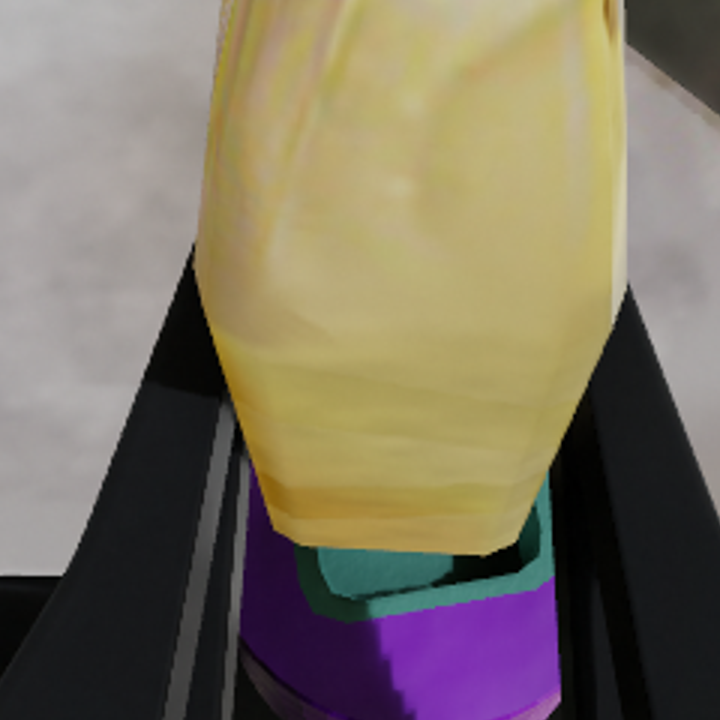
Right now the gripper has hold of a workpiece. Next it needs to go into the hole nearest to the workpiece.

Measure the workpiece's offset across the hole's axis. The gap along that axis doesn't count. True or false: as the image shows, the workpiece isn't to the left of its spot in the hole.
False

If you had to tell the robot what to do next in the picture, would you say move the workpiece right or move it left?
I'd say move it right.

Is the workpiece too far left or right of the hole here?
left

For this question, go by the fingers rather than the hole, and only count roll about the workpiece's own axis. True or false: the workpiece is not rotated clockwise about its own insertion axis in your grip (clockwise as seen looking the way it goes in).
False

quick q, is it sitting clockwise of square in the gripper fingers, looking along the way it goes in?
yes

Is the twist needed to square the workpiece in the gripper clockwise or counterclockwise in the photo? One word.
counterclockwise

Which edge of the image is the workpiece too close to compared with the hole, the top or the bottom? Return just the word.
bottom

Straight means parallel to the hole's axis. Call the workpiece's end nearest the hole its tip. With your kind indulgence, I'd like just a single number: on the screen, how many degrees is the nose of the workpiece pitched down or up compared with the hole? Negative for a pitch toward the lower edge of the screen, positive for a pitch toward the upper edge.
+3°

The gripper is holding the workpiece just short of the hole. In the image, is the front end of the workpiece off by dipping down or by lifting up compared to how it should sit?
up

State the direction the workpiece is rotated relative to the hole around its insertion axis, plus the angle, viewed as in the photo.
clockwise, 13°

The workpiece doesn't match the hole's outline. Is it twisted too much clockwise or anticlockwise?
clockwise
